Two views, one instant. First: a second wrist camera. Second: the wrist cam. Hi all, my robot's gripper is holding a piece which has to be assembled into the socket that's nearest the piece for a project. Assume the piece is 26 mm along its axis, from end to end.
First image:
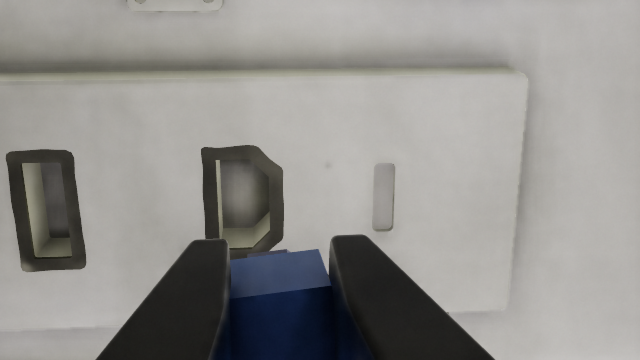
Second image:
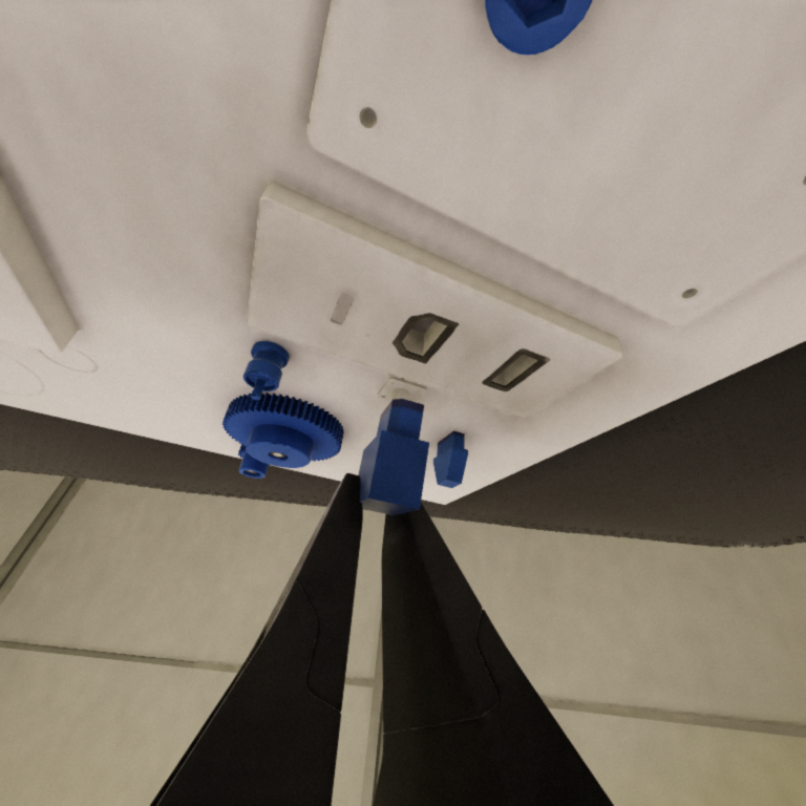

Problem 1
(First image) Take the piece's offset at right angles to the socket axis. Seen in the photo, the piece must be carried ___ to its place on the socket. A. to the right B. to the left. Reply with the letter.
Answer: B

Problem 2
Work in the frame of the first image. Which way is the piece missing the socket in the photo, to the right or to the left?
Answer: It's missing it to the right.

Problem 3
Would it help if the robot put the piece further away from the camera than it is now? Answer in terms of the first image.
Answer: No

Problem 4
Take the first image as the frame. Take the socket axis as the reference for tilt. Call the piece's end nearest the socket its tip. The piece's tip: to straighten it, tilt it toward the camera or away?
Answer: Toward, by 9°.

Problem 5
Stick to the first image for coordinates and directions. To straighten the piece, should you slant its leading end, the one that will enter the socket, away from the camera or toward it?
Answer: toward
